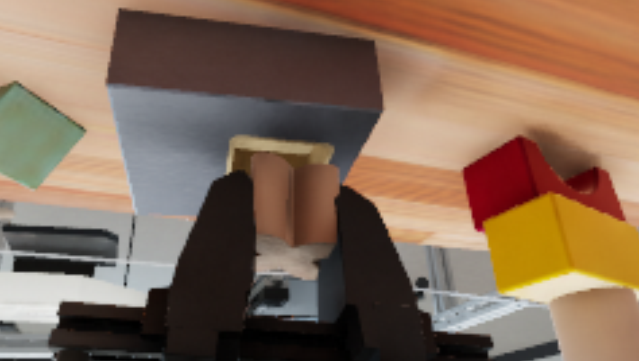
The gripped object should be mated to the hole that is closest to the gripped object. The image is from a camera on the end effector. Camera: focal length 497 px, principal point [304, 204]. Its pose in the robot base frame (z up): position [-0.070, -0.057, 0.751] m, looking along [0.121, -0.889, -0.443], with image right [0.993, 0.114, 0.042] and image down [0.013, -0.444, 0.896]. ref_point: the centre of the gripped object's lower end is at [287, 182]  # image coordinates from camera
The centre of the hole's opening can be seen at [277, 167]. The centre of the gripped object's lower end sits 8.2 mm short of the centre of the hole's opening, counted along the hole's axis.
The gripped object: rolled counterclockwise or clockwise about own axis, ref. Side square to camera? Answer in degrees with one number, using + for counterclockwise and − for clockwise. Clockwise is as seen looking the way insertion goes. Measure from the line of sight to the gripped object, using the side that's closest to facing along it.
-14
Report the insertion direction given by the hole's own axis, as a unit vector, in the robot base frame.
[0.00, 0.00, -1.00]
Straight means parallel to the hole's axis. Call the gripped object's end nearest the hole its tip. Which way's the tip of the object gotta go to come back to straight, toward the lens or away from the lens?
Toward
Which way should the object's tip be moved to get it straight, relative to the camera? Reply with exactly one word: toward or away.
toward
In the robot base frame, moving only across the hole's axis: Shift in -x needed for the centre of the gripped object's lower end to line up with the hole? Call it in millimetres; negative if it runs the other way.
+2.5
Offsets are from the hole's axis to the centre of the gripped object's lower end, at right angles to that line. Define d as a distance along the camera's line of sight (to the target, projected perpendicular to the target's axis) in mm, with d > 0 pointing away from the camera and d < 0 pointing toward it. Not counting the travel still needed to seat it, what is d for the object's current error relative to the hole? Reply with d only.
-5.2
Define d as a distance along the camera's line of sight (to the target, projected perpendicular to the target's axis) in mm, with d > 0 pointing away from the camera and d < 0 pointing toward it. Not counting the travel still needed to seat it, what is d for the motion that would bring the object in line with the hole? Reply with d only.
5.2
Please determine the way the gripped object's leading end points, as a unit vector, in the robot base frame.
[0.05, -0.07, -1.00]
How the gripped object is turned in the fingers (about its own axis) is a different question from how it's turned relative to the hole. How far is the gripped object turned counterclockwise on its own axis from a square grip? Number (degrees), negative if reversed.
-3
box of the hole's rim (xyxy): [228, 138, 333, 191]
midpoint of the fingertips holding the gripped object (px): [288, 204]
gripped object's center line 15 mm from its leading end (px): [287, 227]
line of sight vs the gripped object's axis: 57 degrees
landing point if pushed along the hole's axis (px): [287, 158]
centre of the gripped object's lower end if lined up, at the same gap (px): [278, 190]
